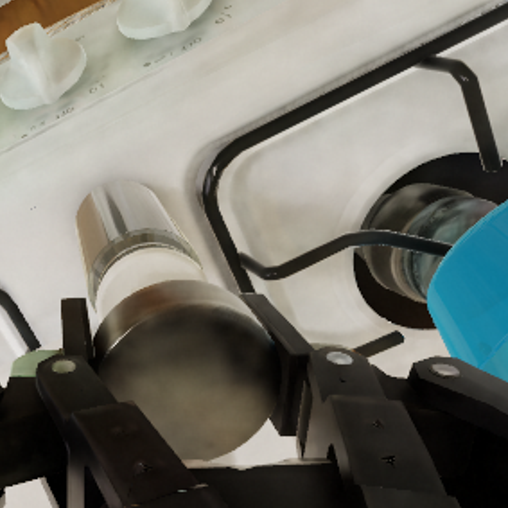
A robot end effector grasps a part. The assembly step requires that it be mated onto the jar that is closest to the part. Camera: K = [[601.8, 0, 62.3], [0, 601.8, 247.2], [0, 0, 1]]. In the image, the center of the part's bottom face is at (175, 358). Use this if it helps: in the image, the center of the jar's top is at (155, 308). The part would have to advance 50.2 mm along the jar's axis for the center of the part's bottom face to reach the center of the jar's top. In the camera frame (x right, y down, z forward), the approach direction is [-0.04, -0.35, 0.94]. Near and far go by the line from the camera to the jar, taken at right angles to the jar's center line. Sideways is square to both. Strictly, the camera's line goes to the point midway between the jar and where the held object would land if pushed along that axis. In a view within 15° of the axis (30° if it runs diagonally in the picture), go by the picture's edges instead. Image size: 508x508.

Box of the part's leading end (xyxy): [88, 278, 261, 430]
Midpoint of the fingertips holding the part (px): (158, 324)
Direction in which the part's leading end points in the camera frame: [-0.05, -0.35, 0.94]
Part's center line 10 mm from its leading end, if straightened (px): (184, 380)
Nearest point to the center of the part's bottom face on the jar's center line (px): (191, 394)

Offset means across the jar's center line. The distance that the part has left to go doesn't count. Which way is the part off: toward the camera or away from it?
Toward the camera, 12 mm.

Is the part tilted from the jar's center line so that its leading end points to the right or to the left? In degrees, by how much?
0°
